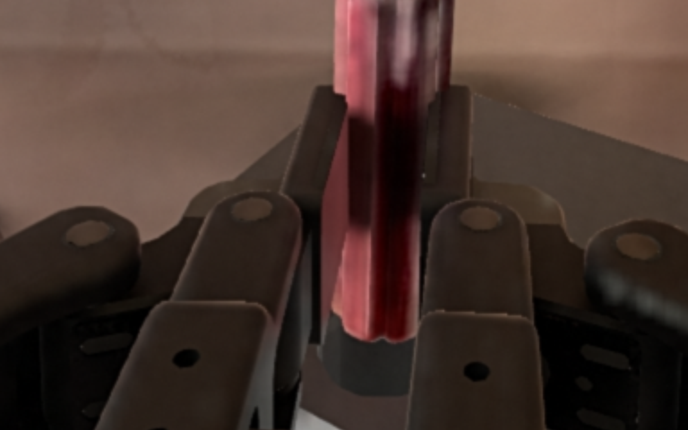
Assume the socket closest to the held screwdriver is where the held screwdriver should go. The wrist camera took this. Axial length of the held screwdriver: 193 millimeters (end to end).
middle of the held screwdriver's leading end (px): x=384, y=312
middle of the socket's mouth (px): x=382, y=343
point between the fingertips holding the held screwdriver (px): x=391, y=139
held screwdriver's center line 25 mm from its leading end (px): x=387, y=190
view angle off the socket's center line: 45.3°
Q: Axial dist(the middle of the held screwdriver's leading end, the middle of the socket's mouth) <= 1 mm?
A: no
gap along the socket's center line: 4.8 mm
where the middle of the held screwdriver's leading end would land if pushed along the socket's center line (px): x=384, y=334
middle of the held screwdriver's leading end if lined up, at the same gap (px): x=382, y=320
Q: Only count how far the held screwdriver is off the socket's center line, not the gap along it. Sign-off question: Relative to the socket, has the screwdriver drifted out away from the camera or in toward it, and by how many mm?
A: Out away from the camera, 1.9 mm
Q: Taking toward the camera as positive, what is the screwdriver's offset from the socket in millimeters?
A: -1.9 mm
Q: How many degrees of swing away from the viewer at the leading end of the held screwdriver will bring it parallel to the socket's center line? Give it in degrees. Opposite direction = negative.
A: 1.4
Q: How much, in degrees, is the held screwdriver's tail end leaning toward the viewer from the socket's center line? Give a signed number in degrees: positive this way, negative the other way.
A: -1.4
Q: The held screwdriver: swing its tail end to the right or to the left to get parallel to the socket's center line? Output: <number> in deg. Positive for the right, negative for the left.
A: -0.8
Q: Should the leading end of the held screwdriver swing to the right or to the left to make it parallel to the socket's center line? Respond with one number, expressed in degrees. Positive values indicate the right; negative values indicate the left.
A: 0.8
